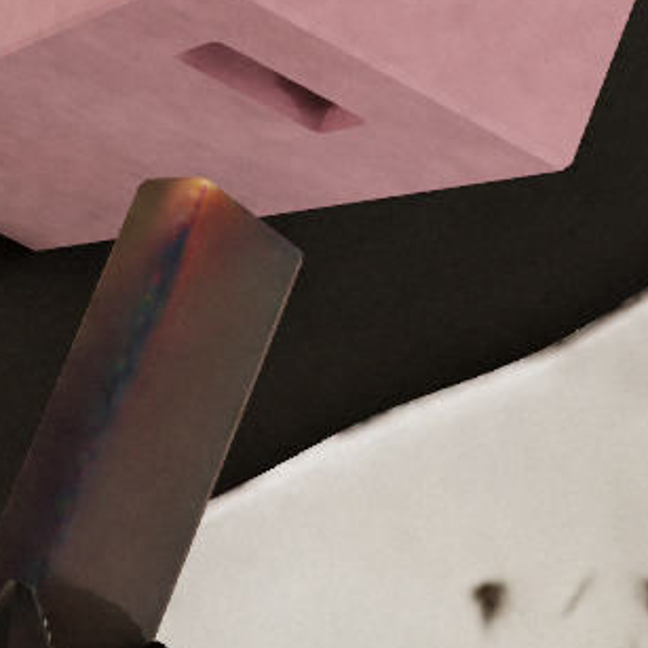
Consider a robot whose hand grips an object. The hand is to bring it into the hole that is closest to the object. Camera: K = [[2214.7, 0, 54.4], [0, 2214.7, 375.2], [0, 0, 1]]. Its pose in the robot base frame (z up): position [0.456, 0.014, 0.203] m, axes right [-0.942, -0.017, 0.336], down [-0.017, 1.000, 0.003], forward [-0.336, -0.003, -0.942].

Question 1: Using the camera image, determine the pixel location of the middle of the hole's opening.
(270, 89)

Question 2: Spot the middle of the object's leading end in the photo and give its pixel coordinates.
(225, 213)

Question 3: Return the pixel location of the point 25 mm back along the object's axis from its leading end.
(75, 584)

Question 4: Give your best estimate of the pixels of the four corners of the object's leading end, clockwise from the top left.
(138, 173), (204, 170), (311, 252), (243, 252)

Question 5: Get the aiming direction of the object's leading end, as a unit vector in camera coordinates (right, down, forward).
[0.37, -0.90, 0.25]

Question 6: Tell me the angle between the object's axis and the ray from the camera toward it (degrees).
70°

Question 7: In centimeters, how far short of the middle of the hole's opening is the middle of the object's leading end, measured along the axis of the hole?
0.75 cm

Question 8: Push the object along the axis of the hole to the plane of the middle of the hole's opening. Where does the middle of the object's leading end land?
(269, 104)

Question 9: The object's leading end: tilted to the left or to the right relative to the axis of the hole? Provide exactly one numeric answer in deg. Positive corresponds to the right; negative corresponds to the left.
0

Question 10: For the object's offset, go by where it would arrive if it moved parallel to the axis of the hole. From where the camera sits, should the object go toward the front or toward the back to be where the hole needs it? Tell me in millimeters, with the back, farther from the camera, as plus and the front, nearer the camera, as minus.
-3.2 mm

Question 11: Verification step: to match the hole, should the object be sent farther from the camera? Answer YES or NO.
NO

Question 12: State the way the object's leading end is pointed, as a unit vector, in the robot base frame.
[-0.42, -0.90, -0.11]

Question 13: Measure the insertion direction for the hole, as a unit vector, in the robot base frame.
[-0.39, -0.92, 0.00]

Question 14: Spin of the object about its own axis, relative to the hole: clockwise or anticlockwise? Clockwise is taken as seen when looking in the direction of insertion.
clockwise

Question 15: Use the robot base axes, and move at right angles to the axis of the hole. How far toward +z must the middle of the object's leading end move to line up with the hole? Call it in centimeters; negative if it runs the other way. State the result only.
0.28

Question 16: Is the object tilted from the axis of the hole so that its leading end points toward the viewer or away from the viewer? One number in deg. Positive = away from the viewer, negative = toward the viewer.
7

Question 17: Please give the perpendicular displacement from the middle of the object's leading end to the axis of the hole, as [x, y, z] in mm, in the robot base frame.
[1.3, -0.6, 2.8]
